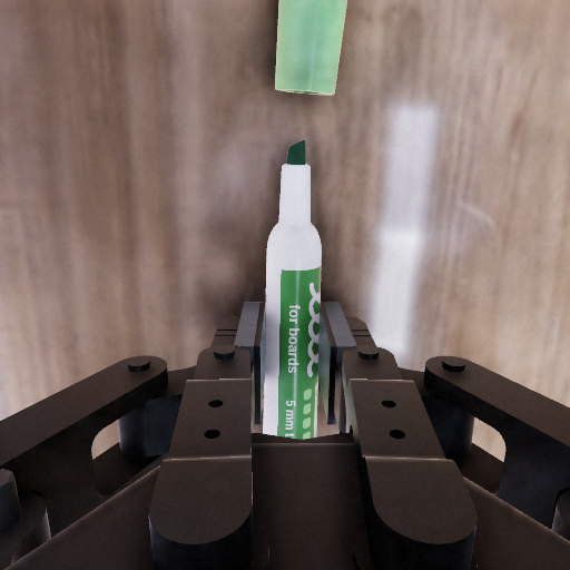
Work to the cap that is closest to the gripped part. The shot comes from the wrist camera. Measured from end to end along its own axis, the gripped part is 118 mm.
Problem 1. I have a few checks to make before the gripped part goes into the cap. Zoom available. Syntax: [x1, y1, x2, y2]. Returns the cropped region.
[230, 70, 420, 260]
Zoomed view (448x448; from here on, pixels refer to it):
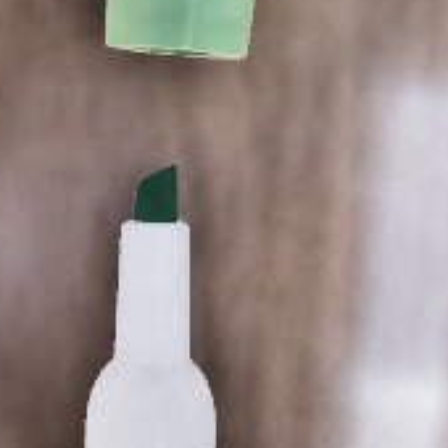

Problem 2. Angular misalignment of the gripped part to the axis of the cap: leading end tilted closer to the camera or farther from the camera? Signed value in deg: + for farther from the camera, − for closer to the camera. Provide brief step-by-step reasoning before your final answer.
Leading end at [164, 164]
20 mm back along its center line: [159, 335]
If it were straight, that would be at [148, 334]
The difference has a component of 0.5 px closer to the camera
At about 1.43 px/mm, that's 0.5 / 1.43 = 0.3 mm
Its rear end leans asin(0.3 / 20) = 1° that way, so its leading end points farther from the camera
So: 1

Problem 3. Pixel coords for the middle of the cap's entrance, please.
[175, 51]

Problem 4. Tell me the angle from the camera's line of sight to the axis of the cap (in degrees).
87 degrees

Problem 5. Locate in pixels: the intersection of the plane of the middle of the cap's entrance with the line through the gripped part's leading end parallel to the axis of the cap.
[174, 52]
